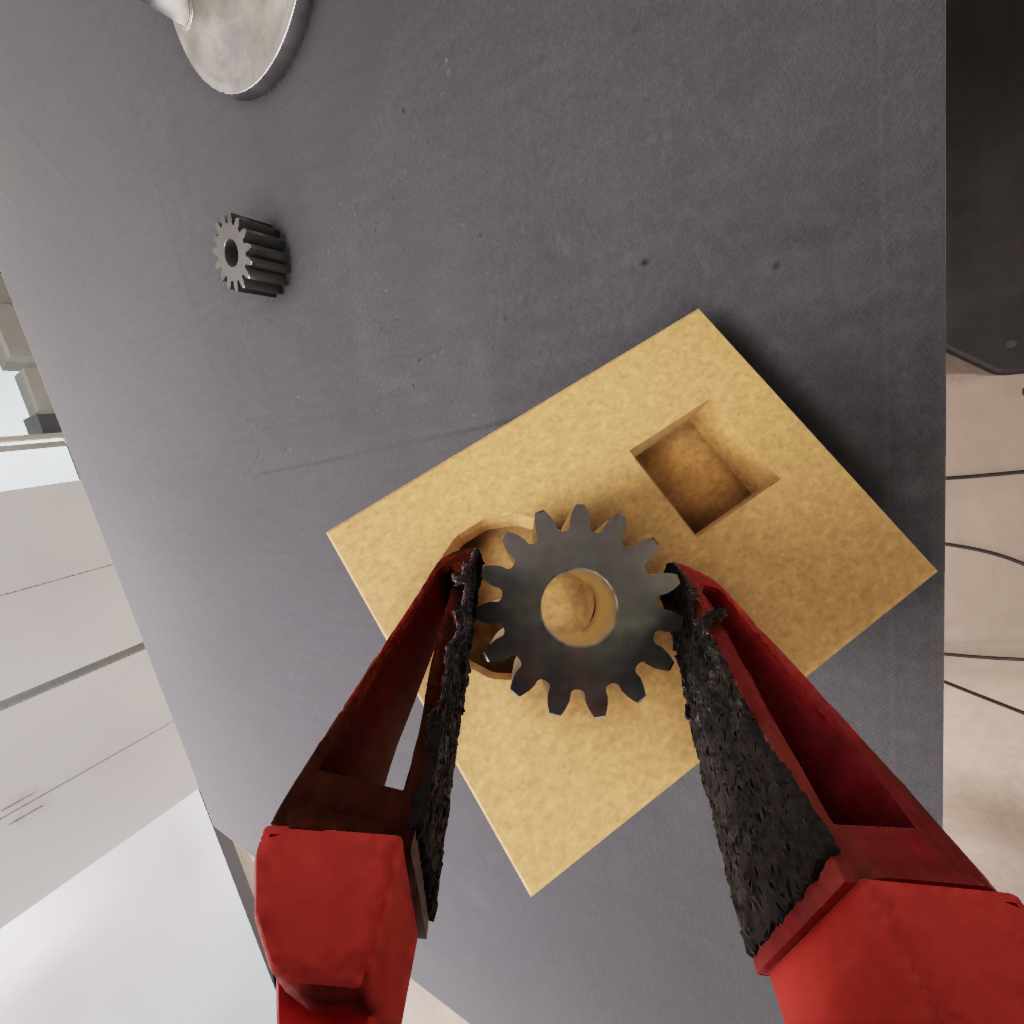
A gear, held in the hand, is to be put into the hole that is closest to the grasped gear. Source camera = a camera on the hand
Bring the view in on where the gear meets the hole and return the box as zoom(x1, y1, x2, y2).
zoom(340, 390, 790, 840)
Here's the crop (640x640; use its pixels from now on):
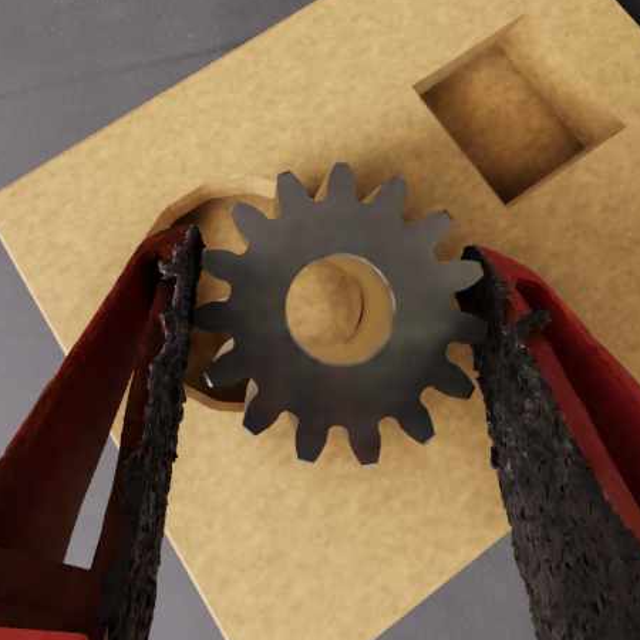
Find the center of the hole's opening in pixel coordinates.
(245, 289)
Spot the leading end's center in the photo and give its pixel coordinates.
(321, 304)
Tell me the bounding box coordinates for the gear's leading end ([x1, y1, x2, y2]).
[205, 191, 438, 426]
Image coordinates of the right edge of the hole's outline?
(362, 289)
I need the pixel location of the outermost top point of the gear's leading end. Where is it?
(318, 189)
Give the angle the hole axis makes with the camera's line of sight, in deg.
4
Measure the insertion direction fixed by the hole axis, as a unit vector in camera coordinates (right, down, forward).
[0.00, 0.25, 0.97]
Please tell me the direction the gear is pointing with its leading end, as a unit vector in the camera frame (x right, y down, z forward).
[0.02, 0.19, 0.98]
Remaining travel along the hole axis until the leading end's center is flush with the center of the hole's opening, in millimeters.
Can't tell exactly from nearly end-on: roughly 2 to 14 mm. A side view would settle it.
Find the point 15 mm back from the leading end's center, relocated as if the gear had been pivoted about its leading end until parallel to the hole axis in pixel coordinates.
(333, 299)
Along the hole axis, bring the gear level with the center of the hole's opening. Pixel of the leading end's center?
(317, 305)
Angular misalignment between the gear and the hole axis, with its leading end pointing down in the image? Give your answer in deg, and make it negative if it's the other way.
-4
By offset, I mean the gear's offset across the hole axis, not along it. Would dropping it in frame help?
No
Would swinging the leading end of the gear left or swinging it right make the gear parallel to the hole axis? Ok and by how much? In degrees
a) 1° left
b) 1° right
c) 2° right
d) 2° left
d
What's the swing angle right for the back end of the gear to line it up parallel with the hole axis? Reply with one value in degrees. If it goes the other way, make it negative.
2
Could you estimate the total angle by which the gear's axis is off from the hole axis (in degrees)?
4
